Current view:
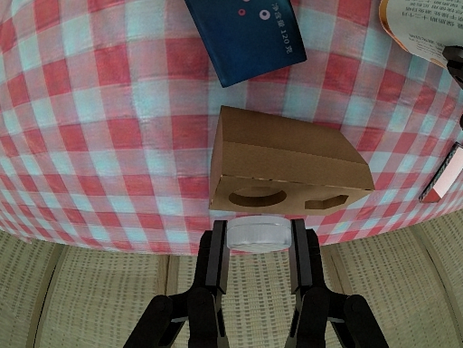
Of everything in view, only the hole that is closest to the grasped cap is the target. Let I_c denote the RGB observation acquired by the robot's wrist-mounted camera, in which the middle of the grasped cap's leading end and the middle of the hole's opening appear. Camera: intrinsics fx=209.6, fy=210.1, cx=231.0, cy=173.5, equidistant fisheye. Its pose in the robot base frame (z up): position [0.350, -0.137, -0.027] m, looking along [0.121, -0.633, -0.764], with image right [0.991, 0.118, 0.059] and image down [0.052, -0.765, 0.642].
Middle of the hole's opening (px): (257, 198)
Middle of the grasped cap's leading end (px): (259, 224)
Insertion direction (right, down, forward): [0.01, -0.89, 0.45]
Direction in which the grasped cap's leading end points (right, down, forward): [0.04, -0.88, 0.48]
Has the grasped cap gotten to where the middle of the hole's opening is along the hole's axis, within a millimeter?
No
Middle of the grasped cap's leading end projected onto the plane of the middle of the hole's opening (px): (257, 190)
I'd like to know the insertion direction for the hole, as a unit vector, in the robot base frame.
[0.02, 0.40, -0.92]
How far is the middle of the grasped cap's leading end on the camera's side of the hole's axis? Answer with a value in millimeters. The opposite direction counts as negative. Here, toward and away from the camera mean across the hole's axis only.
+14.0
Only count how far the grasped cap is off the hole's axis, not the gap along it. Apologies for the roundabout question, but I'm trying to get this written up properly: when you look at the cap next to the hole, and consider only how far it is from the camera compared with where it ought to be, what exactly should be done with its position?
Move it farther from the camera
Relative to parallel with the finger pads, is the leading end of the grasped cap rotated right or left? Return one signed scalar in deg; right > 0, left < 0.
0
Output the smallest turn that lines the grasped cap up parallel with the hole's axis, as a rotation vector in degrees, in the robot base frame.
[1, 1, 1]
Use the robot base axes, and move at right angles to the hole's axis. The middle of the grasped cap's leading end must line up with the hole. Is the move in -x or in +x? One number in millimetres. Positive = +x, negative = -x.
+3.3
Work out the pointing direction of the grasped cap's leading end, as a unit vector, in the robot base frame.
[0.05, 0.38, -0.93]
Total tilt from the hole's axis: 2 deg
